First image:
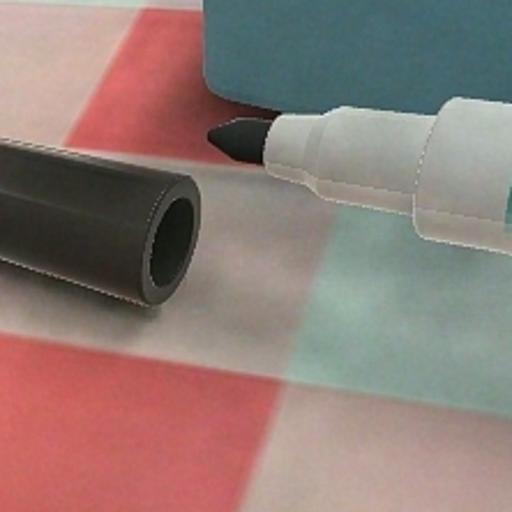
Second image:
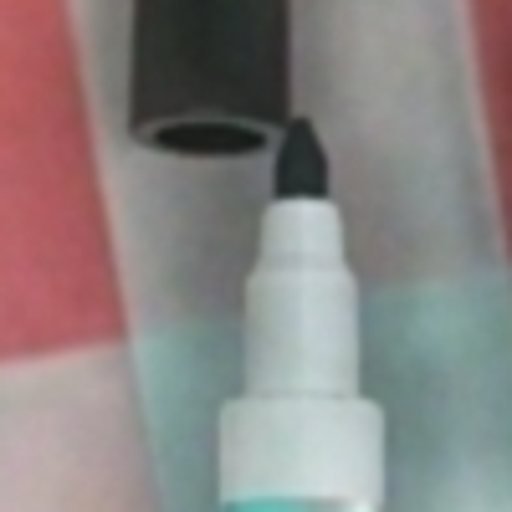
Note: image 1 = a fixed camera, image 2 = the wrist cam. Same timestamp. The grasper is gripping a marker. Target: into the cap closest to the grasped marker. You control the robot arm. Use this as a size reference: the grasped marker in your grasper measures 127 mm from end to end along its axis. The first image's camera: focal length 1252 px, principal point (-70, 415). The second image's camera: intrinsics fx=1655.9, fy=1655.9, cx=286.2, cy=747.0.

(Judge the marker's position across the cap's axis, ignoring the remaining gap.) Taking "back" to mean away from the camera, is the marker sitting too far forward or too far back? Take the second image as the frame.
too far forward
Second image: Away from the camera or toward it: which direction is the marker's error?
Toward the camera.
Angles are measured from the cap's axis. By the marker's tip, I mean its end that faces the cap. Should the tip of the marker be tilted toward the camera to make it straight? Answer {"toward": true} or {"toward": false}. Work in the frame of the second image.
{"toward": true}
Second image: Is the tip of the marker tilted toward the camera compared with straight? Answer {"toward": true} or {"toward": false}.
{"toward": false}
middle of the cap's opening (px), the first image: (172, 242)
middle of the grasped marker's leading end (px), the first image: (208, 134)
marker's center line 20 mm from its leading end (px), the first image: (377, 159)
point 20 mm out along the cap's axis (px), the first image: (333, 285)
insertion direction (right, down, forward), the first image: [-0.81, -0.31, 0.50]
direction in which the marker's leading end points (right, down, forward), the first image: [-0.80, -0.26, 0.54]
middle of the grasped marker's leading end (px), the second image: (301, 117)
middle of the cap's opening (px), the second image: (210, 138)
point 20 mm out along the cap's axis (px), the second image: (208, 347)
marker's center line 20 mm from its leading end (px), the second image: (301, 337)
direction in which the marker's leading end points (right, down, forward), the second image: [0.00, -1.00, -0.04]
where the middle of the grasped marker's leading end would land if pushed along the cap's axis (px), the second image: (301, 111)
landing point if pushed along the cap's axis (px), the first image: (203, 133)
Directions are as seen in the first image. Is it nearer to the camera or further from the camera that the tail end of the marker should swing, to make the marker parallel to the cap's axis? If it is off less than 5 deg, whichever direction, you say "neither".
neither
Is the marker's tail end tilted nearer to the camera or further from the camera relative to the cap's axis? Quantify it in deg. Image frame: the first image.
1.6 deg nearer
